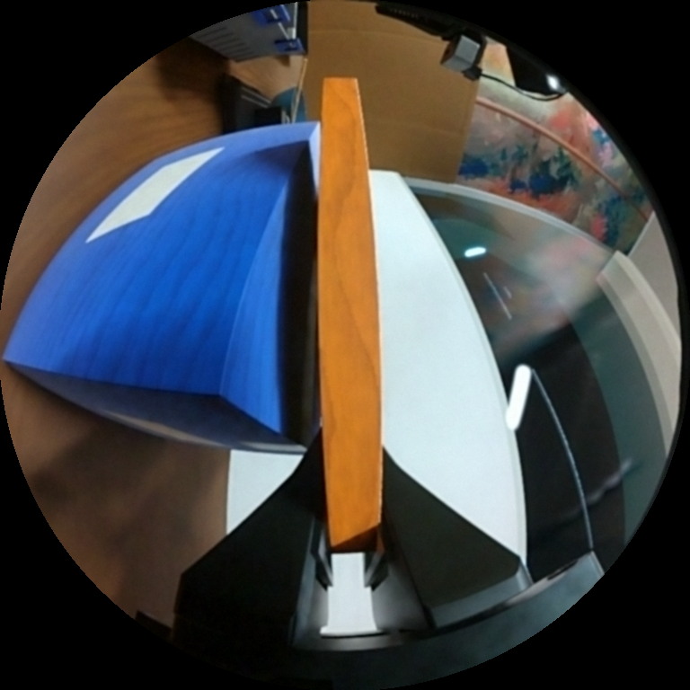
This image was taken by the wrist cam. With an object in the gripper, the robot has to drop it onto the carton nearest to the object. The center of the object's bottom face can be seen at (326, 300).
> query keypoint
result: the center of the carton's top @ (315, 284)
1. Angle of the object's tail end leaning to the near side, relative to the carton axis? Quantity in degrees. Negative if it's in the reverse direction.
-1
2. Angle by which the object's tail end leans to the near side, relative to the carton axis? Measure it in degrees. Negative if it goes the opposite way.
-1
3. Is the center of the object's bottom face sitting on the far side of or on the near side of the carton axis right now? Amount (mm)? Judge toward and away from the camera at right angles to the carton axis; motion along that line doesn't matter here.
Can't tell exactly from this view: probably between 39.0 mm to the near side and 18.0 mm to the near side. A closer look or another angle would help.
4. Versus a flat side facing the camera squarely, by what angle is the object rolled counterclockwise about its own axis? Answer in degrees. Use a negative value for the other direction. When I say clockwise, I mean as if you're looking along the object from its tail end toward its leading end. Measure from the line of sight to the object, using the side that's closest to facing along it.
-12
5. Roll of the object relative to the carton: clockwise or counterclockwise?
counterclockwise
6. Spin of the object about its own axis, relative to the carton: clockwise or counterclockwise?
counterclockwise
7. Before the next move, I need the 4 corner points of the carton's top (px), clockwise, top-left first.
(319, 120), (325, 273), (320, 456), (218, 398)
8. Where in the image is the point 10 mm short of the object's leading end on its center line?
(352, 299)
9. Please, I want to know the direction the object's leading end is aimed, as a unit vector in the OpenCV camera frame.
[-1.00, 0.03, -0.05]
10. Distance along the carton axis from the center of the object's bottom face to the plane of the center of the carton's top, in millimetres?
6.6 mm
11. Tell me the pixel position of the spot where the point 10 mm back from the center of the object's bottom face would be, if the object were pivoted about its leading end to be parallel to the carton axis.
(352, 300)
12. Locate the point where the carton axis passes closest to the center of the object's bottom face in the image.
(328, 284)
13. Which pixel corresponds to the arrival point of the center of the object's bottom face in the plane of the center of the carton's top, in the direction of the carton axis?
(309, 300)
